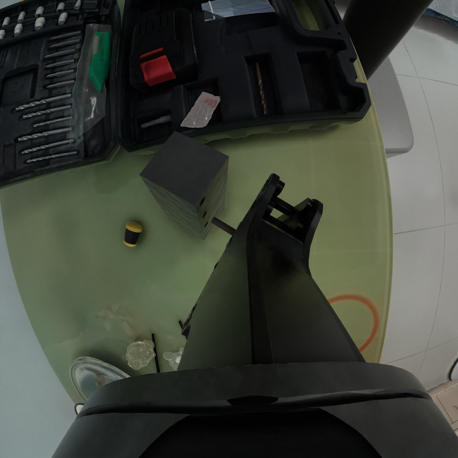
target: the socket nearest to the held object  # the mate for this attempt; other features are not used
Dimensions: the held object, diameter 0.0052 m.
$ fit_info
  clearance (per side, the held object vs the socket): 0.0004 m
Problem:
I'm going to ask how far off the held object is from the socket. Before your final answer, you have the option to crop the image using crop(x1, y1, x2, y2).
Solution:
crop(180, 190, 280, 290)
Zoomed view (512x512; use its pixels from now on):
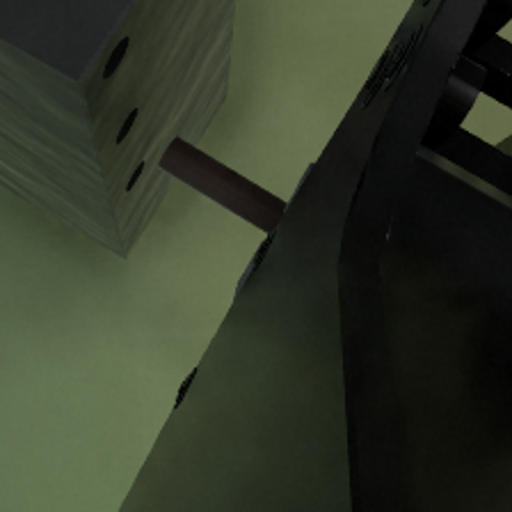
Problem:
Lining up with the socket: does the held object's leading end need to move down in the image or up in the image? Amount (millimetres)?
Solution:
Up, 0.3 mm
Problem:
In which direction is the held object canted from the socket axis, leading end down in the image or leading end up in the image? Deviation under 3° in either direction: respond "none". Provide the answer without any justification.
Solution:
none
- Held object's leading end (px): (167, 151)
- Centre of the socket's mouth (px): (127, 126)
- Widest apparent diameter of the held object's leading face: 36 px
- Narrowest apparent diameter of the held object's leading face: 5 px
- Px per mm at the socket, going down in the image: 7.0
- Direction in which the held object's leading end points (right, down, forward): [-0.85, -0.52, 0.06]
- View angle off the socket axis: 78°
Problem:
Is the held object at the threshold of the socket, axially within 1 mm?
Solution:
No
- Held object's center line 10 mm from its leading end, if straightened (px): (227, 186)
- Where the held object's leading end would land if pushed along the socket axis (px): (126, 127)
